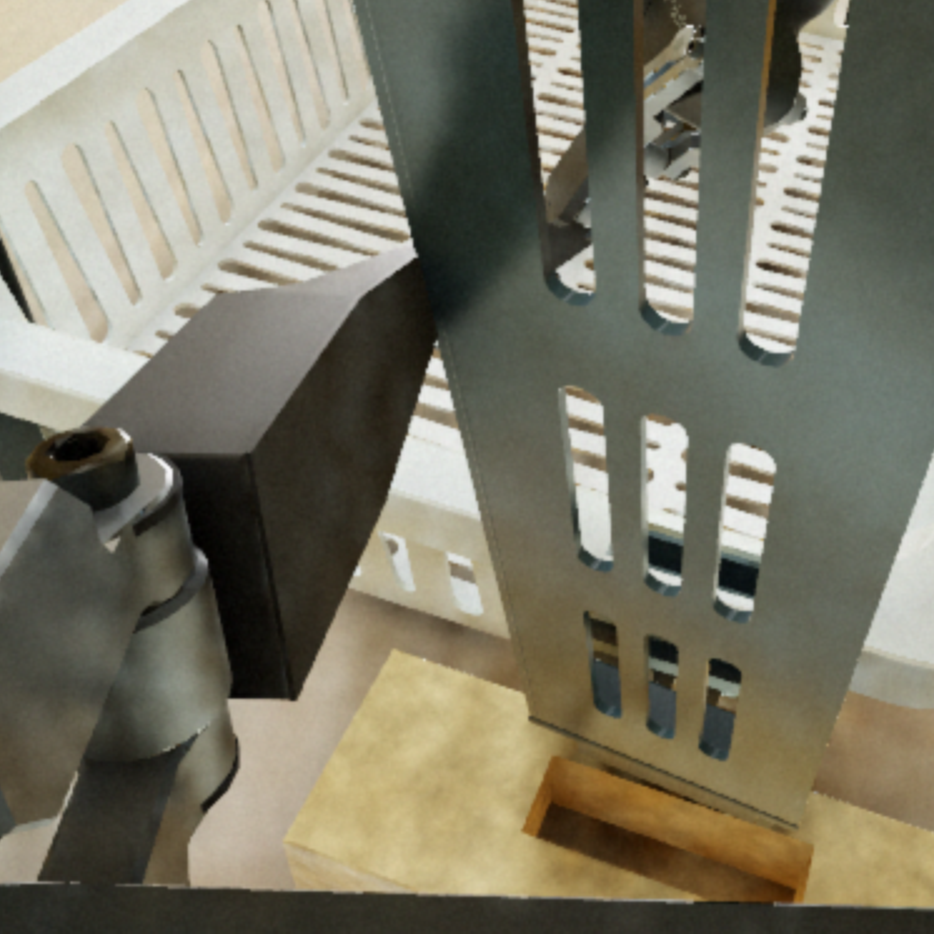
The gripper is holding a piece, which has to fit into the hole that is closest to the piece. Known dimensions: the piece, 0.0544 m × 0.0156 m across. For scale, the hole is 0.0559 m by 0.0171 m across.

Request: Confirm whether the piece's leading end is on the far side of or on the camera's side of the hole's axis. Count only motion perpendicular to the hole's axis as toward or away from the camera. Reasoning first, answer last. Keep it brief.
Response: Leading end at [672, 766], hole at [668, 838]
Gap along the axis ≈ 2.7 mm
Pushed straight in, it lands at [671, 773]
Its miss has a component of 64.3 px away from the camera
Scale that way ≈ 4.81 px/mm
Offset = 64.3 / 4.81 = 13.4 mm
So: Far side

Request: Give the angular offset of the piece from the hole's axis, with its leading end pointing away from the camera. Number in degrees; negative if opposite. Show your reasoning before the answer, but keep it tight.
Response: If it were straight, the piece would be seen about 28° from end-on
It's seen about 17° from end-on
Its top leans 28 - 17 = 11° towards the camera, so its leading end points away from the camera
So: +11

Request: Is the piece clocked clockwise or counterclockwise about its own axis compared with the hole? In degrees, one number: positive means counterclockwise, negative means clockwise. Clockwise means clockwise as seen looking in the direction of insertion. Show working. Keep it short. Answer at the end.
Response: Across its leading end, its midline runs from [587, 731] to [761, 803]
Matched to the hole, that would run from [584, 738] to [763, 796]
So it's rolled about 4° clockwise
So: -4

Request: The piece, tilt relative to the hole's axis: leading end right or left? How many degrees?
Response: 3° right

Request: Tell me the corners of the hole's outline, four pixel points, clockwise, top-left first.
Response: [552, 754], [814, 845], [797, 932], [520, 832]

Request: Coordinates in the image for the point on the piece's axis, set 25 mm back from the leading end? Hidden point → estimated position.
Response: [674, 724]

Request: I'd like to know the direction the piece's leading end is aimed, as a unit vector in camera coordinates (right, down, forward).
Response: [-0.01, 0.63, 0.78]
